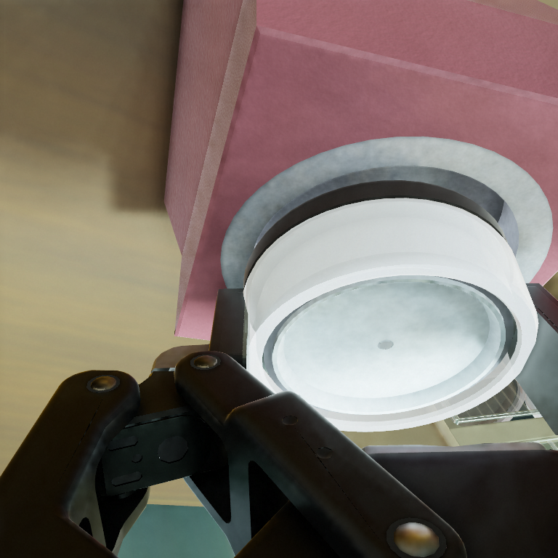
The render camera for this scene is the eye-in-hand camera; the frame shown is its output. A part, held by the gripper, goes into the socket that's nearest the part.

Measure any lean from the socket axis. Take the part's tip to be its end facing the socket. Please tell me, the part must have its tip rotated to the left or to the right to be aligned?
To the right.
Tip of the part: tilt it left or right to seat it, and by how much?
Right by 1.6°
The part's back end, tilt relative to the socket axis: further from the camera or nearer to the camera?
Nearer
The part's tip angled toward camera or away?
away
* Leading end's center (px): (373, 279)
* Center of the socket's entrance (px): (382, 264)
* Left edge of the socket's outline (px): (255, 283)
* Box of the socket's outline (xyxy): [251, 165, 518, 335]
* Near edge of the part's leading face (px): (357, 181)
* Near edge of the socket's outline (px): (369, 168)
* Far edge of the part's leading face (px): (385, 352)
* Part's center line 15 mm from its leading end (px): (381, 323)
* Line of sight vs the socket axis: 51.7 deg
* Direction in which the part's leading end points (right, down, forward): [-0.03, -0.74, 0.67]
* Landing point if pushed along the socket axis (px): (371, 265)
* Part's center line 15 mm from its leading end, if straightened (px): (380, 325)
